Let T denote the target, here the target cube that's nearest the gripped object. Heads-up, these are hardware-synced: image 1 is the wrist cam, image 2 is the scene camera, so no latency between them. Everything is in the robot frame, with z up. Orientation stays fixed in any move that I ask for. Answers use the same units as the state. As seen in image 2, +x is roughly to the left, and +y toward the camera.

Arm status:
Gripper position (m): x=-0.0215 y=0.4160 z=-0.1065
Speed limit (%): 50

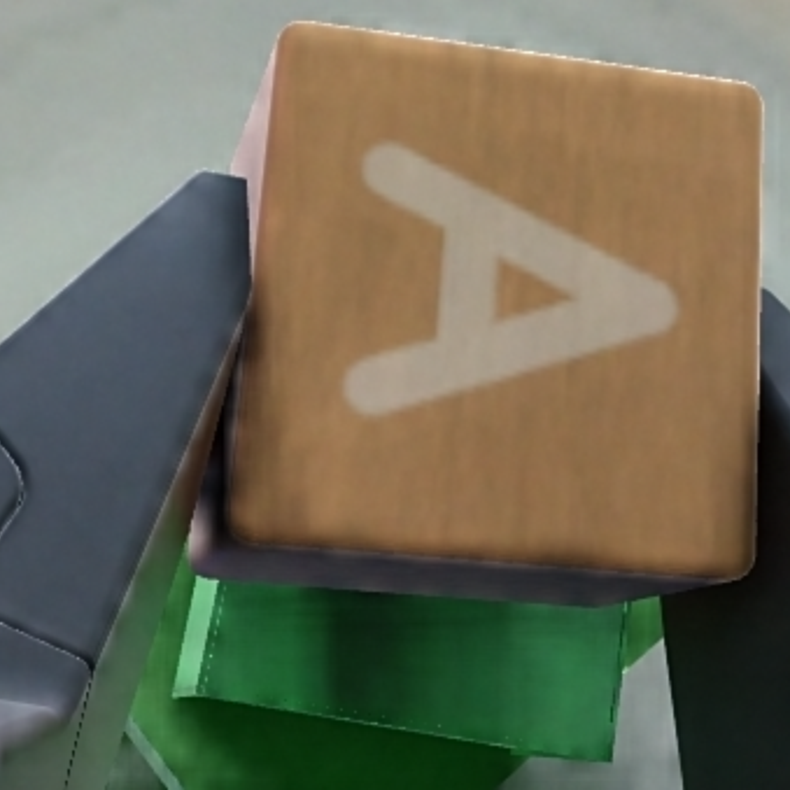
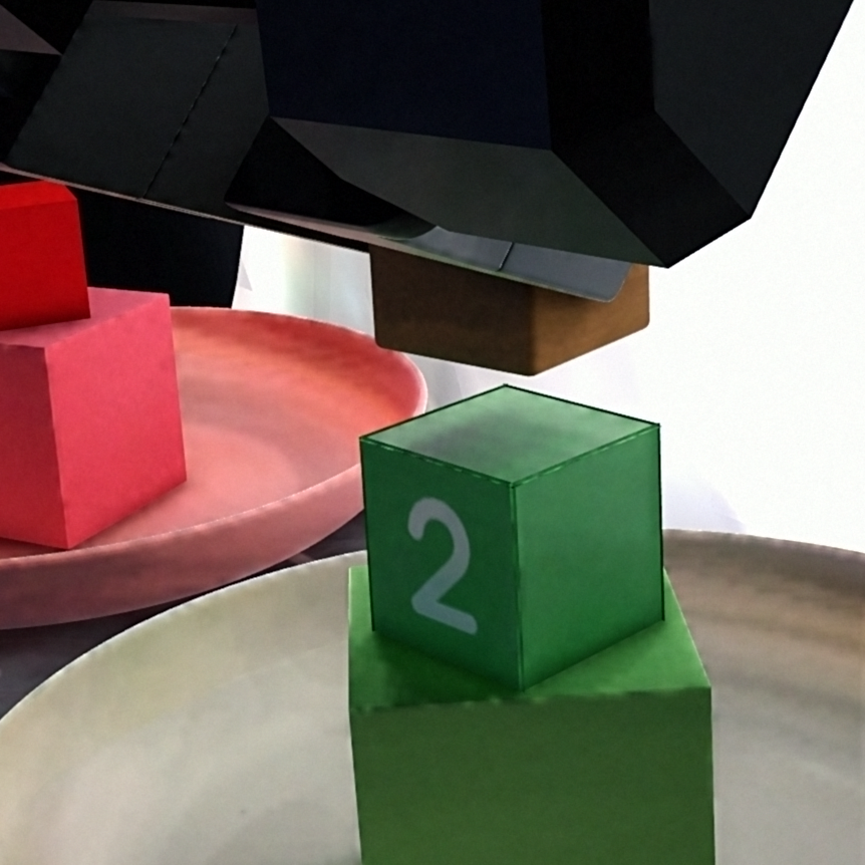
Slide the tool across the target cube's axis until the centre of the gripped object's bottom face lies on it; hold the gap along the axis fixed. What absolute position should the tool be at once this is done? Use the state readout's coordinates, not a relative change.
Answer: x=-0.0189 y=0.4246 z=-0.1065
